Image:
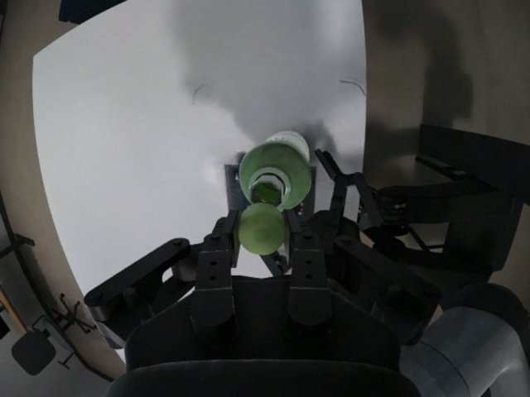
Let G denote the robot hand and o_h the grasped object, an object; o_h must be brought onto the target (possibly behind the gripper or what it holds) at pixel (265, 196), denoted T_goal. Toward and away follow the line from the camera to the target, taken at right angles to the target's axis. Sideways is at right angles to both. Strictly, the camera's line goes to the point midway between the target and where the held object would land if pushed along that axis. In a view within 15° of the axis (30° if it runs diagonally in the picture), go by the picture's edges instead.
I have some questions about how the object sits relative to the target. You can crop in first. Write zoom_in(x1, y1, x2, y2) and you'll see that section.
zoom_in(200, 150, 320, 270)
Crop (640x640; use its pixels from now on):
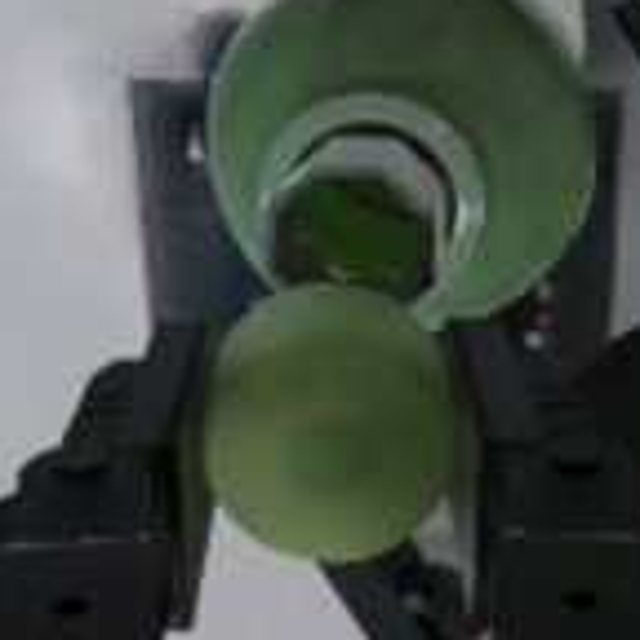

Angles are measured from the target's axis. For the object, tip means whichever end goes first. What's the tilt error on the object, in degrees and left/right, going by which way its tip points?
7.8° left

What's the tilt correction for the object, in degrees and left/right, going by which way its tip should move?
7.8° right

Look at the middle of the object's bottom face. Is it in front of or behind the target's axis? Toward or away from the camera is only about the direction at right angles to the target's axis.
behind

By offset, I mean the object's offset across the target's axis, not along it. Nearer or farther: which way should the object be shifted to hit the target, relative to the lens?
Nearer

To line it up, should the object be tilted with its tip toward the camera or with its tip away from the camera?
Tilt it 6.5° with its tip toward the camera.

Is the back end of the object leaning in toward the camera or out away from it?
toward
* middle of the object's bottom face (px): (330, 394)
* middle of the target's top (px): (349, 248)
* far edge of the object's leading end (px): (288, 491)
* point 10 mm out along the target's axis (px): (335, 275)
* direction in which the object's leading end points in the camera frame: [-0.01, -0.29, 0.96]
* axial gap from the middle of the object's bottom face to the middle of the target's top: 14 mm
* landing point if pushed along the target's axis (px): (348, 349)
